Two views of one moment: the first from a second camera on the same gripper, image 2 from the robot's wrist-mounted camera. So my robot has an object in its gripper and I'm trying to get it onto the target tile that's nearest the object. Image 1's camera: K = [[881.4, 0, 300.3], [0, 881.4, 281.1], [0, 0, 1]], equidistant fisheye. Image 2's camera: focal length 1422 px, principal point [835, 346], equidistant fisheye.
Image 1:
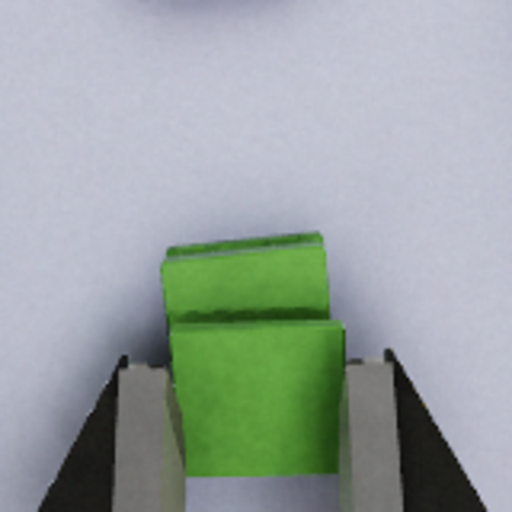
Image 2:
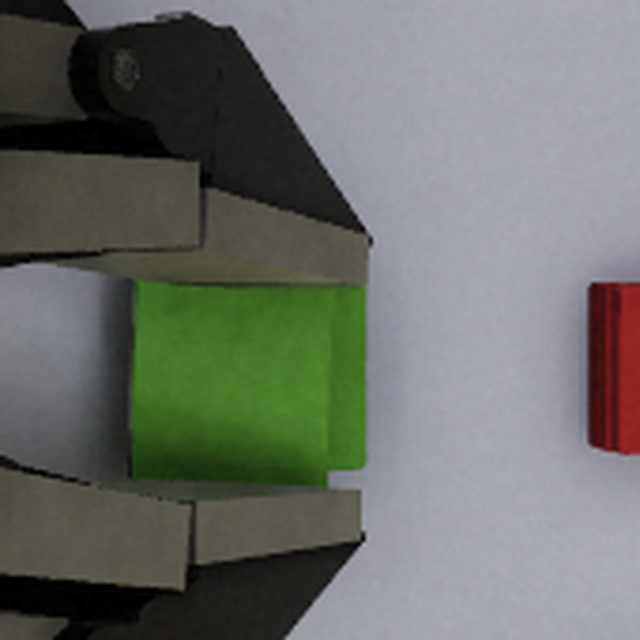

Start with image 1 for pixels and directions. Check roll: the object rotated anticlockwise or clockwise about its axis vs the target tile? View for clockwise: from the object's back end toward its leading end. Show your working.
Across its leading end, its midline runs from [177, 398] to [343, 395]
Matched to the target tile, that would run from [177, 403] to [343, 390]
So it's rolled about 4° clockwise
Answer: Clockwise
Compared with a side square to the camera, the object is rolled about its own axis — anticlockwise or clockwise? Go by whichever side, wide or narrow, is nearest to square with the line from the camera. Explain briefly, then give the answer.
Across its leading end, its midline runs from [177, 398] to [343, 395]
Square to the camera, that would run from [176, 394] to [343, 399]
So it's rolled about 3° anticlockwise
Answer: Anticlockwise
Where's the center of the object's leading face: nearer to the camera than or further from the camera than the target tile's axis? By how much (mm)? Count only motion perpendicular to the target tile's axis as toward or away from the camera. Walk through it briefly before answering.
Image 1: leading end at [260, 397], target tile at [250, 334]
Image 2: leading end at [228, 384], target tile at [278, 377]
Let g be the gap along the axis, d the offset away from image 1's camera, and s the offset to the right in image 1
s ≈ -0.2 mm
In image 1 it looks 9.8 mm out along the axis: 0.3 g + 0.95 d = 9.8
In image 2 it looks -6.1 mm out along the axis: 0.32 g - 0.91 d + 0.27 s = -6.1
Solving: g = 5.5 mm, d = 8.6 mm
Answer: Further, 8.6 mm
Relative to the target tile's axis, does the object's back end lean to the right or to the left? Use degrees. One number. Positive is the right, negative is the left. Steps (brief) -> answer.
Leading end at [260, 397]
10 mm back along its center line: [259, 430]
If it were straight, that would be at [264, 422]
The difference has a component of 6.4 px to the left
At about 6.97 px/mm, that's 6.4 / 6.97 = 0.9 mm
Its back end leans asin(0.9 / 10) = 5° that way, so its leading end points to the right
Answer: -5
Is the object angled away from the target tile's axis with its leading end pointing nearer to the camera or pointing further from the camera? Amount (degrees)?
Nearer, 6 degrees
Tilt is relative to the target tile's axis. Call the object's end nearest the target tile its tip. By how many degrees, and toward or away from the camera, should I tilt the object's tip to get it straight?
6 degrees, away from the camera.
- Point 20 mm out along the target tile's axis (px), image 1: [258, 377]
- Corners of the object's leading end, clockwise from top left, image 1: [170, 322], [344, 318], [342, 465], [183, 468]
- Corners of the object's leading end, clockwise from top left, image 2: [134, 276], [329, 288], [323, 488], [127, 485]
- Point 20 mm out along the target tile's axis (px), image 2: [329, 388]
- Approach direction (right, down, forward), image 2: [-0.65, -0.05, 0.76]
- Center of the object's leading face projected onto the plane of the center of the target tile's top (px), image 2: [217, 381]
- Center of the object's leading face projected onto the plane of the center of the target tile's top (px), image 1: [258, 384]
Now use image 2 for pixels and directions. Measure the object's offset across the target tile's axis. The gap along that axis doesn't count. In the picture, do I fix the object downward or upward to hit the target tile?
Fix it upward in the picture.
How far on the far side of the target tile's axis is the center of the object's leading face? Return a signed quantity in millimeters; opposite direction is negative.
-8.2
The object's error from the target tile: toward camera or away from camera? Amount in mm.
Toward camera, 8.2 mm.
